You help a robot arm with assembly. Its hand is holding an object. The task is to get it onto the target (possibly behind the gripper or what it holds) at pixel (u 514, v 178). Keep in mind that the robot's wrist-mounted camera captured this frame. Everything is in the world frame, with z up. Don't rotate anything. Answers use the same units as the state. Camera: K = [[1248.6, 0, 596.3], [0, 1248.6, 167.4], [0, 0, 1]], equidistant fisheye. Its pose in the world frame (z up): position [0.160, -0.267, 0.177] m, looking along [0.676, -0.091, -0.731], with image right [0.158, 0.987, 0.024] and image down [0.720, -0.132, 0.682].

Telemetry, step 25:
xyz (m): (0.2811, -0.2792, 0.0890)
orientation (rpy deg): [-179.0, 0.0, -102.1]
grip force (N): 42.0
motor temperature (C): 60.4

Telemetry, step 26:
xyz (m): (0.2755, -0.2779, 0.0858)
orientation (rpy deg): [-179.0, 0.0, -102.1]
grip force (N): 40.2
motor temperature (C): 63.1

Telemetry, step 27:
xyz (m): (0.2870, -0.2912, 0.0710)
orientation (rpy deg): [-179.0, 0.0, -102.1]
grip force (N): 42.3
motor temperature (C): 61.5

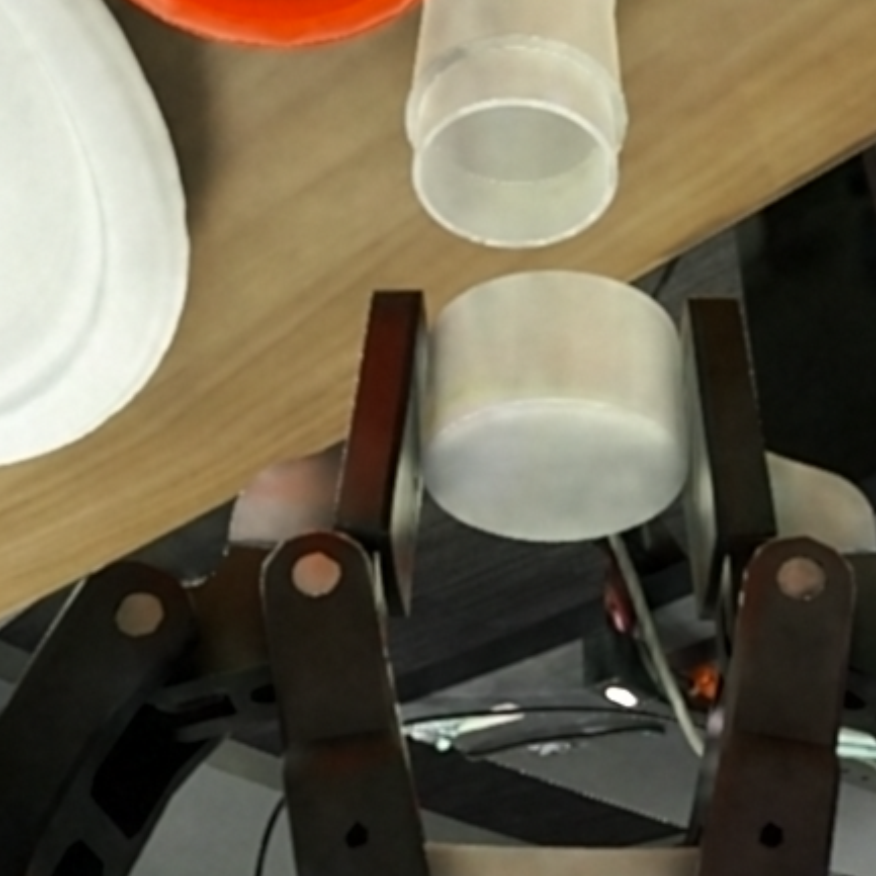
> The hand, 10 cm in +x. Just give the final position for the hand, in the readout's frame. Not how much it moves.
(0.3870, -0.2912, 0.0710)

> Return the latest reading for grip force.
42.3 N

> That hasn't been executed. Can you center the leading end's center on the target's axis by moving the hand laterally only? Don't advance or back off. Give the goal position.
(0.2829, -0.2961, 0.0710)
